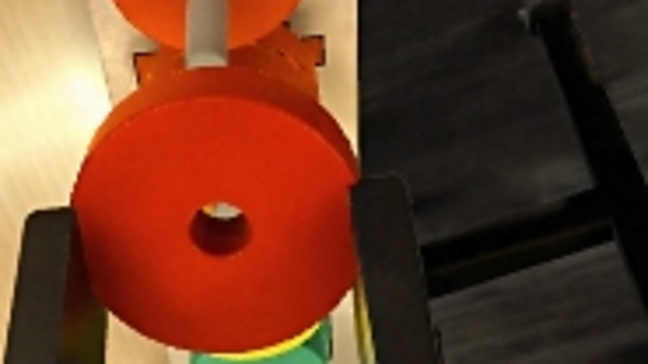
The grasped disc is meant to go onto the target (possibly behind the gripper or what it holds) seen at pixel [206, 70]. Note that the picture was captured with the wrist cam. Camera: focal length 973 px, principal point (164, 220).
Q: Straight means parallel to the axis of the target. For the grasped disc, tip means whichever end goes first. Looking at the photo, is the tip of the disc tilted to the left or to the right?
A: To the right.
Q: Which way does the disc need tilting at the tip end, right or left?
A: Left
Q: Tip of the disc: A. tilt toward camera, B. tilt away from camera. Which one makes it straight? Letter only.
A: A
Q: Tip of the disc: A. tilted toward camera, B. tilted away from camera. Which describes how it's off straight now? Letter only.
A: B
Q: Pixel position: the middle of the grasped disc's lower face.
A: (219, 196)
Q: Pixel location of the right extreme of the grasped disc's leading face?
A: (361, 201)
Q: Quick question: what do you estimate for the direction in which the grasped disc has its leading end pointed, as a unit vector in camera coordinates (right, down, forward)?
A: [0.09, -0.49, 0.87]
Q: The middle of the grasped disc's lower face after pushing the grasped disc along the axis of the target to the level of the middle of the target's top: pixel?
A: (220, 71)
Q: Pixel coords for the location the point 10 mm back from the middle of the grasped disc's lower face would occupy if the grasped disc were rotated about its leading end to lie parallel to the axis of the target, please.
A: (219, 252)
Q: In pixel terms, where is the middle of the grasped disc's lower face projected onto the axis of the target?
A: (203, 196)
